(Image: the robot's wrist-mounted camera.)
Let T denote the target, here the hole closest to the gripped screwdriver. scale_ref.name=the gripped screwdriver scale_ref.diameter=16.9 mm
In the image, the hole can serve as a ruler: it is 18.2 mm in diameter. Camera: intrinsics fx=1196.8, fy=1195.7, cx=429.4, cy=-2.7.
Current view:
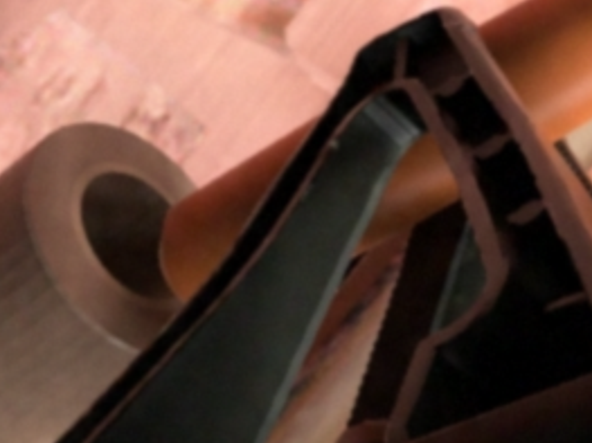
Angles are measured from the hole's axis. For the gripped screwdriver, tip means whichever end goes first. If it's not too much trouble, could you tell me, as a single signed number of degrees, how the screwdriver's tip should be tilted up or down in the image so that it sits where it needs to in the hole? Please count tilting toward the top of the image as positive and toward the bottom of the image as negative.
-5°

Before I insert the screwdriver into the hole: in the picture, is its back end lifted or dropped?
Dropped

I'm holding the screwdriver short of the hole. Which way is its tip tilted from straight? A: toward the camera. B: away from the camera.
A

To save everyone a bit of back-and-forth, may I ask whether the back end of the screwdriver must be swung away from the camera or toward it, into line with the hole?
Toward

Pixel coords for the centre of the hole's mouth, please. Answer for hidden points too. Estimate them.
[138, 234]

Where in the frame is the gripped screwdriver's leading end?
[183, 273]

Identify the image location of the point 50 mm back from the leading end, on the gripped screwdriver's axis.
[521, 78]

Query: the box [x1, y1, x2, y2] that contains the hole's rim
[80, 171, 193, 300]

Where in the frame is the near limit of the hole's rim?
[98, 261]

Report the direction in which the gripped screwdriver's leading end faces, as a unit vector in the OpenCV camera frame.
[-0.82, 0.50, 0.27]

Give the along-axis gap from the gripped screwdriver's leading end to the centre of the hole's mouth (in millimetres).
2.5 mm

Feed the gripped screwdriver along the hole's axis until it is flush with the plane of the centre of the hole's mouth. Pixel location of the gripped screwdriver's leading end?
[169, 283]
